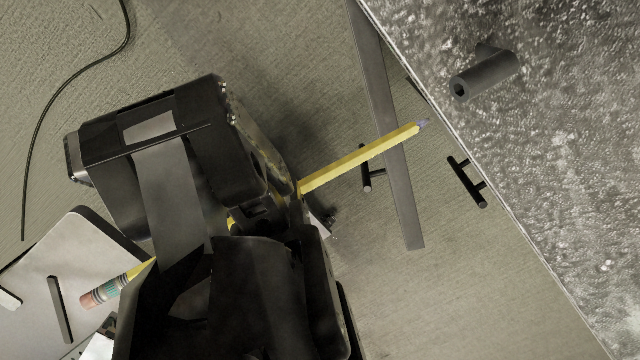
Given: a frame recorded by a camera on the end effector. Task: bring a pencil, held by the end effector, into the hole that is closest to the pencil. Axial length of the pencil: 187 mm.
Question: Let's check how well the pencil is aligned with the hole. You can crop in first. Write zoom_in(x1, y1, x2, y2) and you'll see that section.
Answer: zoom_in(360, 30, 500, 170)
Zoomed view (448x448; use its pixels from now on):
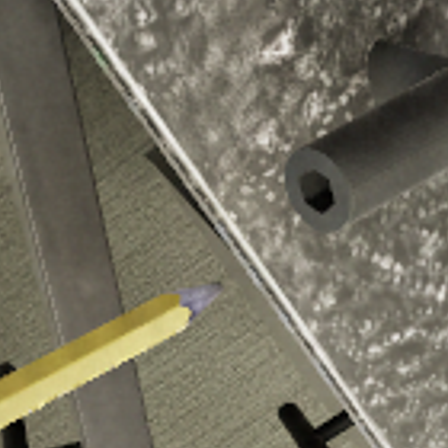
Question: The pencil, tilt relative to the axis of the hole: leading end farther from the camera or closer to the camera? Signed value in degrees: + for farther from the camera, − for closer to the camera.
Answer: 6
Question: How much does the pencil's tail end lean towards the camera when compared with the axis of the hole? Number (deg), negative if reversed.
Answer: 6
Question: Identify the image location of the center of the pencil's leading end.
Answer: (220, 286)
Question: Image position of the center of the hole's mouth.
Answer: (316, 190)
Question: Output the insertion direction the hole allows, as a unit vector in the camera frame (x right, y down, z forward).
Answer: [0.86, -0.48, 0.18]
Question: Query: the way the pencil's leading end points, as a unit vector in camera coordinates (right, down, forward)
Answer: [0.85, -0.45, 0.28]
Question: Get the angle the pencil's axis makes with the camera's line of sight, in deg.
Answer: 54°
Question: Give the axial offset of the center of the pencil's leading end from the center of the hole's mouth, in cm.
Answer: 2.55 cm
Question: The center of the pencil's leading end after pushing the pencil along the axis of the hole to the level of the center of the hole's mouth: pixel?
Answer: (333, 222)
